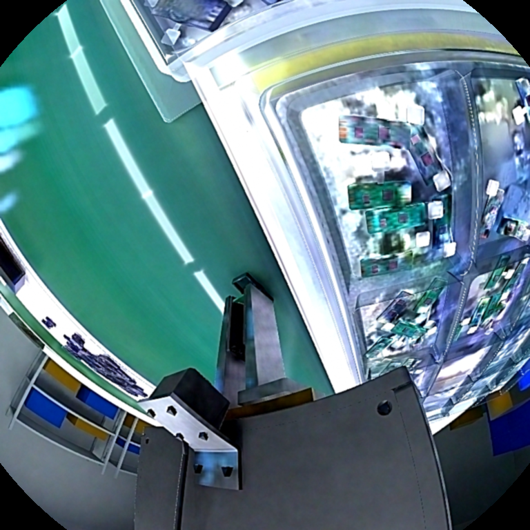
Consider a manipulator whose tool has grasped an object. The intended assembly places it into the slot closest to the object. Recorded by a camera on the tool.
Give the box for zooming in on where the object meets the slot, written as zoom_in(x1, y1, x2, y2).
zoom_in(190, 250, 290, 350)
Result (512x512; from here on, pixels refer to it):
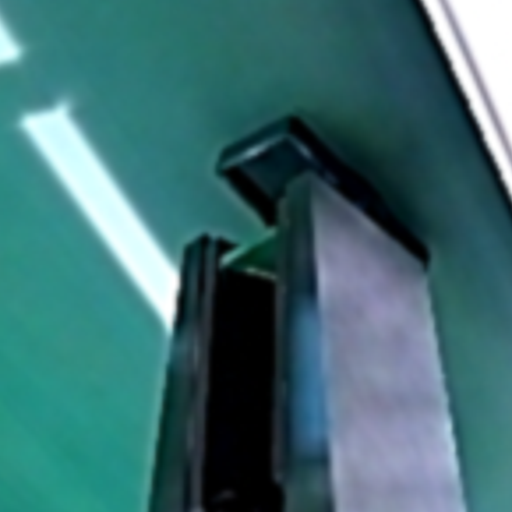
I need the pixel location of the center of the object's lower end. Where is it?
(311, 262)
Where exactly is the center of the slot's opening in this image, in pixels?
(322, 223)
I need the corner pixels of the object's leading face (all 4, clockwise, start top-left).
(216, 260), (277, 223), (397, 264), (340, 296)
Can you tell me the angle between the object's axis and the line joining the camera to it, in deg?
66°
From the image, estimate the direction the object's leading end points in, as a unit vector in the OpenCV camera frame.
[-0.28, -0.81, 0.52]
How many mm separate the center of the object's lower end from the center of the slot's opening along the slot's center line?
8.2 mm
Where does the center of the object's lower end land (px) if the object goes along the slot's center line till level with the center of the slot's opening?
(323, 221)
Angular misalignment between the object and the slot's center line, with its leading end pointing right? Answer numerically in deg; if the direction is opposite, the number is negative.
-28
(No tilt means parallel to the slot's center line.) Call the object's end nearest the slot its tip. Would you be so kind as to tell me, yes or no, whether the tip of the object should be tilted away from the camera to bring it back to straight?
Yes
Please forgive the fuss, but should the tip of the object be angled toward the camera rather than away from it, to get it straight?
No
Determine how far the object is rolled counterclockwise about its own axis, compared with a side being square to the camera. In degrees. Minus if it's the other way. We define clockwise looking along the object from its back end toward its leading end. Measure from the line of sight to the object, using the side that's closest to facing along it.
32
